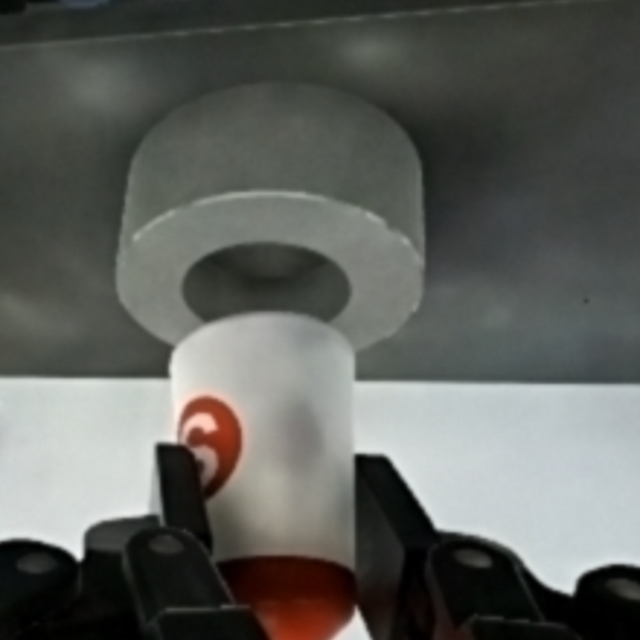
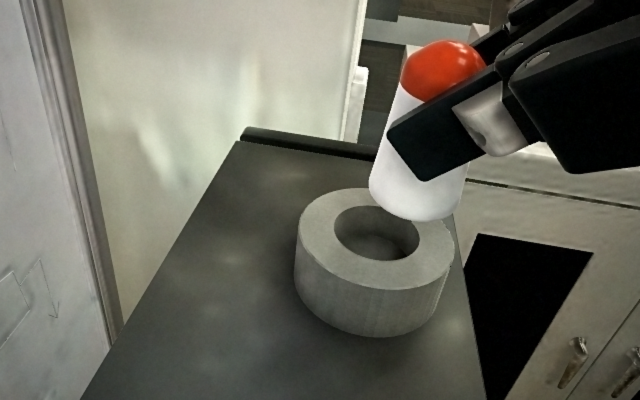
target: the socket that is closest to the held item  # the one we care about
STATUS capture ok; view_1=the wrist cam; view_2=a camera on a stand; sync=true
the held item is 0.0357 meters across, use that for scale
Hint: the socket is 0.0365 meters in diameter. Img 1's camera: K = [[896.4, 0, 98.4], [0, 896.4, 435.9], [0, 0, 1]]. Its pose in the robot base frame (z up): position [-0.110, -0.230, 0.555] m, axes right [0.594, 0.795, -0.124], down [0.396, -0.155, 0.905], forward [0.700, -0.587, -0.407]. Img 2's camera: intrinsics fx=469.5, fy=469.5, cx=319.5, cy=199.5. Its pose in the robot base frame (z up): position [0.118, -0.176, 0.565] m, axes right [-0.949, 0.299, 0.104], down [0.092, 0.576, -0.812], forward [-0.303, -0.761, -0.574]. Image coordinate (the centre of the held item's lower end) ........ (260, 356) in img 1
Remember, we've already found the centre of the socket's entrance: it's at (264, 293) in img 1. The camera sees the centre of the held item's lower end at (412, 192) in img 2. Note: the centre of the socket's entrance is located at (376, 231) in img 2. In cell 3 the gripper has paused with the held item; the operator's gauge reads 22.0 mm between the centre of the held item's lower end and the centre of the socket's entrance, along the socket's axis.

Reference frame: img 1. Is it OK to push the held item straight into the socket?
Not yet. Tilt the held item's tail end 5 degrees to the left, pivoting on its leading end. Shift the held item 11 mm further from the camera. Then guide it straight in.
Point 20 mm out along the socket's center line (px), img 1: (260, 373)
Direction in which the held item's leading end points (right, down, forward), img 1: [0.03, -0.90, 0.43]
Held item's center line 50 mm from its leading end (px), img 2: (446, 74)
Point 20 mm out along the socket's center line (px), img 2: (385, 192)
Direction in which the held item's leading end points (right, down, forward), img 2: [-0.09, 0.76, 0.65]
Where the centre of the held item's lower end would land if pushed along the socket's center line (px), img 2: (401, 236)
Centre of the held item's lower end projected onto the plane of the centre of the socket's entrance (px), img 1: (265, 265)
